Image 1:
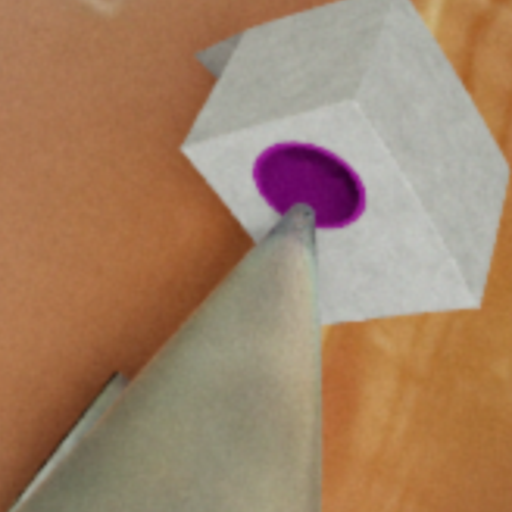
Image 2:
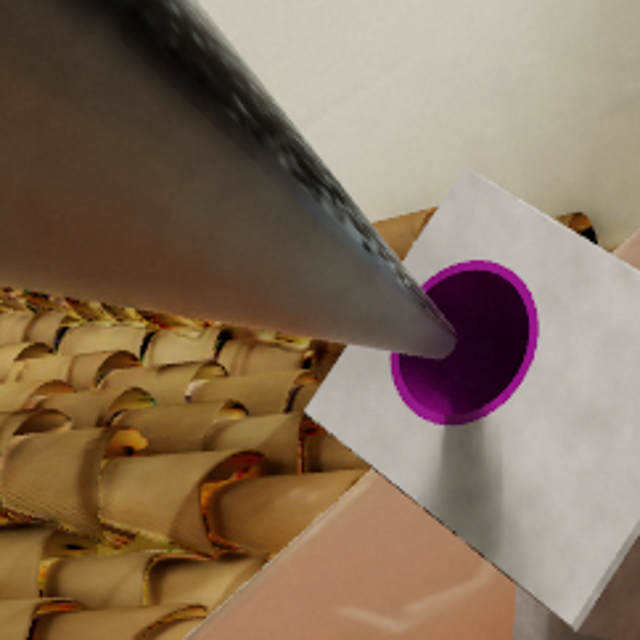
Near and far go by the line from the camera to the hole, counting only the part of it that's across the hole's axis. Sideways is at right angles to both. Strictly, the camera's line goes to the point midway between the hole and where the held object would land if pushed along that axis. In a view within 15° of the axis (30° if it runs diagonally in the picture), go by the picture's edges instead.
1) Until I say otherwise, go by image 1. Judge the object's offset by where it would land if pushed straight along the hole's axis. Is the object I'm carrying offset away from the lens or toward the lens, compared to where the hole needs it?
It's offset away from the lens.
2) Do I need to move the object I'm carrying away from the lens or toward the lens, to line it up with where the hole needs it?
I need to move it toward the lens.
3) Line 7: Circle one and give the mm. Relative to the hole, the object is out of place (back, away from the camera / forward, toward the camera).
Back, away from the camera, 2.0 mm
